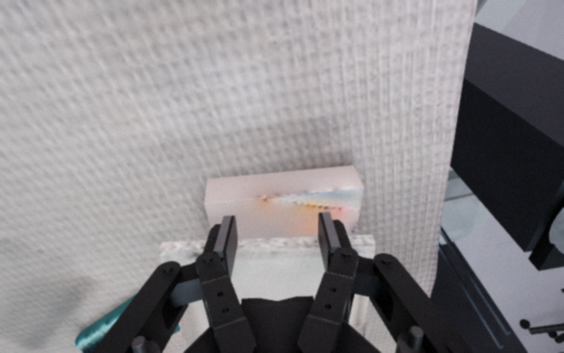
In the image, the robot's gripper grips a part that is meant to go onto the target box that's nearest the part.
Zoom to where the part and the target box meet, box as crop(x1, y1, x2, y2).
crop(100, 23, 430, 353)
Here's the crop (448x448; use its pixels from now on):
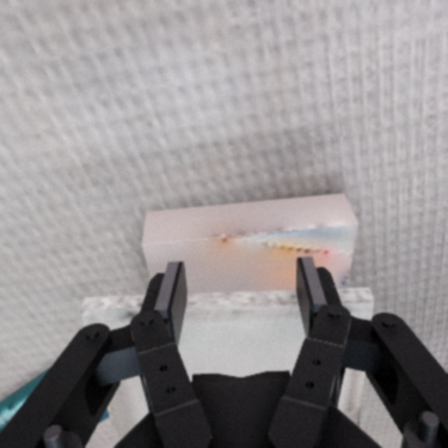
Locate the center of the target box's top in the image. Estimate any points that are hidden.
(253, 290)
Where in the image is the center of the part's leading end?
(234, 361)
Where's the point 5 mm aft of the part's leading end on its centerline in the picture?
(234, 369)
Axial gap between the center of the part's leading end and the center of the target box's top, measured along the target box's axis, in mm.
44.8 mm
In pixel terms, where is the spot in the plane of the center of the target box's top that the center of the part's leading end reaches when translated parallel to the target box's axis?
(228, 297)
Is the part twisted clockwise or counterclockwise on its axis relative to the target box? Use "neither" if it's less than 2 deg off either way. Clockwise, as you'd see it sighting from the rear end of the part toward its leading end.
neither
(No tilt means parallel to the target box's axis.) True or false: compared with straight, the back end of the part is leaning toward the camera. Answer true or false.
true
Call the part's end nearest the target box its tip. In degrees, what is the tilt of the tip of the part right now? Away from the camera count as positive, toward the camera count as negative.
+8.0°
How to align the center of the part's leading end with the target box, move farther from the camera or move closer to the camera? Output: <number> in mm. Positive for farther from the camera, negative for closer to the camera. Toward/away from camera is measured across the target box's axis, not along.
-3.6
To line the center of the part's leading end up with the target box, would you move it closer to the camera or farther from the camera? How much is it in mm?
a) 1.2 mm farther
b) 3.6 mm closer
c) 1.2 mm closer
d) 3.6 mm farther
b
